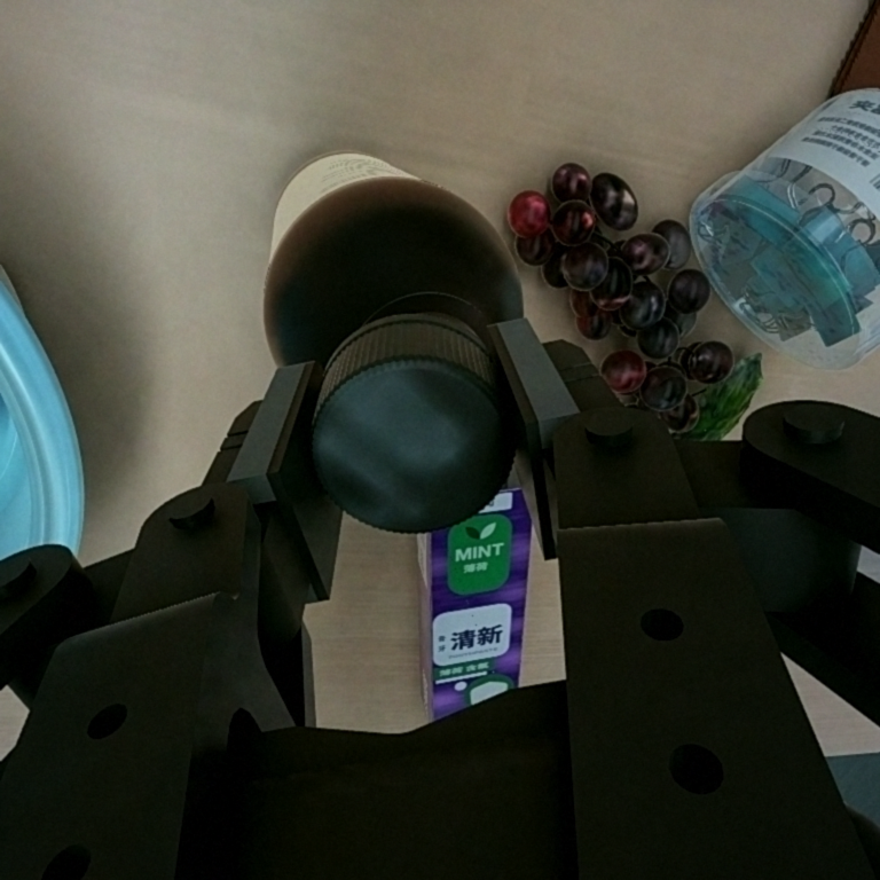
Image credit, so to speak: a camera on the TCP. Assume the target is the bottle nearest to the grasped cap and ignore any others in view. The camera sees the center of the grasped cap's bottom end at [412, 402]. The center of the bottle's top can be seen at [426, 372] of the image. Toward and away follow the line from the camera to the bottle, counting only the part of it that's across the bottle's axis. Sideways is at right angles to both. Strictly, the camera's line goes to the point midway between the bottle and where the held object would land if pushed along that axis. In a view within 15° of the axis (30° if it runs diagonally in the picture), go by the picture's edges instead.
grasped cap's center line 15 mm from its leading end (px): [413, 446]
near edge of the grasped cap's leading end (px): [372, 321]
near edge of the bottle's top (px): [392, 301]
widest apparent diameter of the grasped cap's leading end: 183 px
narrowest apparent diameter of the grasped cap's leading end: 165 px
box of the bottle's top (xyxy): [346, 294, 502, 441]
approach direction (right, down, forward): [-0.22, -0.46, 0.86]
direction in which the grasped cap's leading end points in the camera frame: [-0.05, -0.49, 0.87]
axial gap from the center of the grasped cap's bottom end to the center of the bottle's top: 21 mm
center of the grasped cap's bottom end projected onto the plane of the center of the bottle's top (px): [393, 359]
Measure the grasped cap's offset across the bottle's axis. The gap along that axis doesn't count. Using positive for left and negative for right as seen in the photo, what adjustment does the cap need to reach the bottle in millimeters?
-5 mm
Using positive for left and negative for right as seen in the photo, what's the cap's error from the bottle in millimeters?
+5 mm
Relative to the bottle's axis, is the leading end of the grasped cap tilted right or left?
right
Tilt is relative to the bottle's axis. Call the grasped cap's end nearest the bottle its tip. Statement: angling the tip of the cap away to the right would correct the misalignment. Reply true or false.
false
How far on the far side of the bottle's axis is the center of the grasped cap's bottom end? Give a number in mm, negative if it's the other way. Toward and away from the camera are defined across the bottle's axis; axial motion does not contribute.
-6
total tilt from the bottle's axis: 10°
